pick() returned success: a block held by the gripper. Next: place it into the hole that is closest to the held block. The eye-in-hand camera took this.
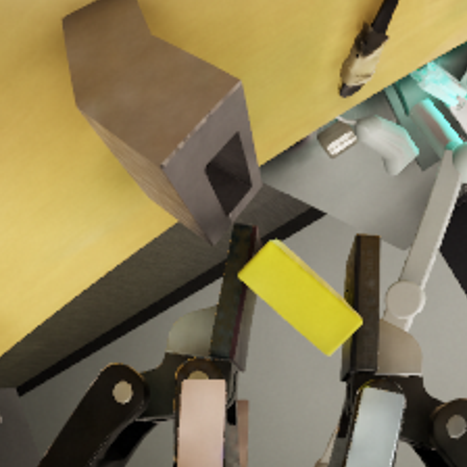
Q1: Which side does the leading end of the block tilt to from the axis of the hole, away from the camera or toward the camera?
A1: Toward
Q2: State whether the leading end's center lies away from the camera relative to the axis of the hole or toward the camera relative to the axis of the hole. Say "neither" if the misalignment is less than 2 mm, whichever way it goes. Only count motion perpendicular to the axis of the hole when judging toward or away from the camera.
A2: Toward
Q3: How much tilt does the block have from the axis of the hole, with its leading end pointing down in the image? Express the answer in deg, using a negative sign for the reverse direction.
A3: -8.6
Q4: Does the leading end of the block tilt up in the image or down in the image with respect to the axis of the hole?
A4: Up
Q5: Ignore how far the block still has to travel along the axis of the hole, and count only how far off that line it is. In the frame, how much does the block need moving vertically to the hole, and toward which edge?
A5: 12.6 mm, toward the top edge
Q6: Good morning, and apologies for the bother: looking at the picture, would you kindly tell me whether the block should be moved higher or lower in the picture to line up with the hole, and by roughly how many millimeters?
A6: Higher, by 12.6 mm
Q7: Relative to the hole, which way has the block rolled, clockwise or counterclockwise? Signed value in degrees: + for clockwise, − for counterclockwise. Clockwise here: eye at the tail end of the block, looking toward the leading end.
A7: -13.5
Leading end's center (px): (259, 253)
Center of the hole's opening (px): (231, 178)
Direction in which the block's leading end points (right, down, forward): [-0.73, -0.68, 0.05]
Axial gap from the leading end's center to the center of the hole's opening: 21.1 mm
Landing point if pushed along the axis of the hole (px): (199, 210)
